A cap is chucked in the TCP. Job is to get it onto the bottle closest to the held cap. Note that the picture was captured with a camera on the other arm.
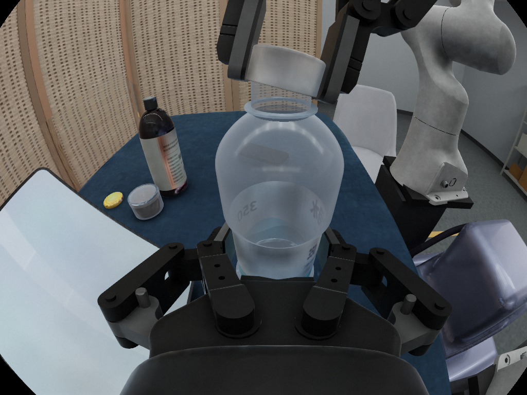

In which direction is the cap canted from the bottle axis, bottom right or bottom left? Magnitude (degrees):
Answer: 14° left
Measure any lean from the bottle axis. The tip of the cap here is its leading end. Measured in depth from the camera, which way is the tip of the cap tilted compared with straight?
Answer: Toward the camera
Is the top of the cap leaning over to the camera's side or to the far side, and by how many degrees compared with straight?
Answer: To the far side, 8 degrees.
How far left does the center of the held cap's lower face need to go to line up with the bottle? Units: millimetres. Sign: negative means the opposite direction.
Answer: -0.2
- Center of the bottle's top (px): (281, 104)
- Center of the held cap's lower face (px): (280, 87)
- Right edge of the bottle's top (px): (317, 106)
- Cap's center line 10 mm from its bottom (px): (287, 64)
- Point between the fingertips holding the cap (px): (284, 73)
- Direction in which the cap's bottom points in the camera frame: [-0.23, 0.82, 0.53]
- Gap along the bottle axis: 7.8 mm
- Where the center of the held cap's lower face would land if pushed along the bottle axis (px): (280, 104)
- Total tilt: 16°
